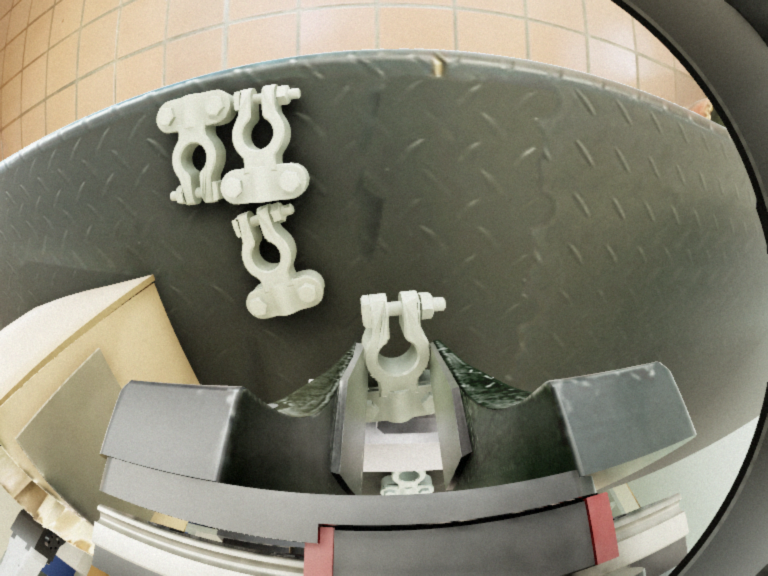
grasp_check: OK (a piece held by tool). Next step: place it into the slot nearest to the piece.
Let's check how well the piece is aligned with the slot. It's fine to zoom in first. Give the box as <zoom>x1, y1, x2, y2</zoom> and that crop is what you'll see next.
<zoom>200, 200, 500, 500</zoom>
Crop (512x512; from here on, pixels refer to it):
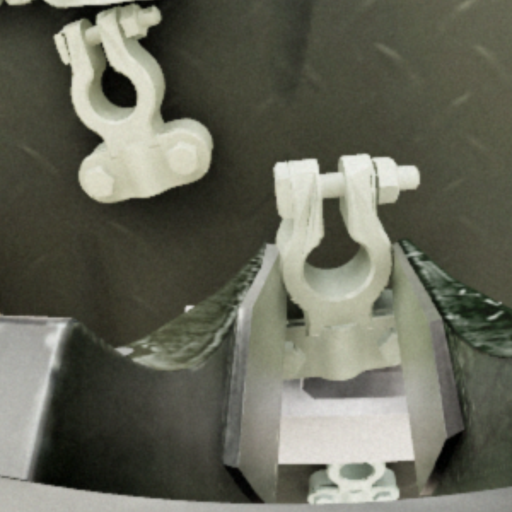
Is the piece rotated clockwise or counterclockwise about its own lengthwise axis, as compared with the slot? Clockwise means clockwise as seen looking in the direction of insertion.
Counterclockwise
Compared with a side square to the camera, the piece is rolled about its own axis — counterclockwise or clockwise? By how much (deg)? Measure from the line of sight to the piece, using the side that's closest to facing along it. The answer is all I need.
Counterclockwise, 7.5°
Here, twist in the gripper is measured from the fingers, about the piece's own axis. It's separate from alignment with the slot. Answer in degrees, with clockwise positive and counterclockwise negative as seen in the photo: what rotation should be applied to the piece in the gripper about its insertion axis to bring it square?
+7.5°
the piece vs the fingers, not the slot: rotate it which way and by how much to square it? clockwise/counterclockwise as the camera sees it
clockwise, 7.5°
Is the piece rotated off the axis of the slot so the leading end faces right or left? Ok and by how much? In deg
Right, 7.8°
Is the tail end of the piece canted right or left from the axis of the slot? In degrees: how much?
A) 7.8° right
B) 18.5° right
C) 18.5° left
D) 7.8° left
D
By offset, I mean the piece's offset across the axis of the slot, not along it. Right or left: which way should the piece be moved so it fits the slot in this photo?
right
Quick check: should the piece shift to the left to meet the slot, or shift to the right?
It should shift to the right.
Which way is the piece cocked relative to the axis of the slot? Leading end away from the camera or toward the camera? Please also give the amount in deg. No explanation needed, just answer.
Toward, 16.7°
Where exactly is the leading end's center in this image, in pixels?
(338, 362)
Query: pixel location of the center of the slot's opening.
(383, 370)
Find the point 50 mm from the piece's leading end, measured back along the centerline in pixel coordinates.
(331, 205)
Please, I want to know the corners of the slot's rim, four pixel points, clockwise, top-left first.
(300, 345), (458, 341), (468, 392), (301, 399)
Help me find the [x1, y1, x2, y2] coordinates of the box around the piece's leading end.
[270, 336, 408, 382]
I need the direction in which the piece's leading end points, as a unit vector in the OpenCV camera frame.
[0.05, 0.94, 0.34]
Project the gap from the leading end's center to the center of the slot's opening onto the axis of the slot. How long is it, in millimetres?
5 mm
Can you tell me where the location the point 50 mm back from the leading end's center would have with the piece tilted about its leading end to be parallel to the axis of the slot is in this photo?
(351, 245)
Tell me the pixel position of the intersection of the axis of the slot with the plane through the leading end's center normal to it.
(385, 362)
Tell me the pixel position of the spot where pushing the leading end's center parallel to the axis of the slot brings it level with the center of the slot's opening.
(337, 370)
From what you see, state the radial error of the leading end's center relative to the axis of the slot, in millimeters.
14 mm
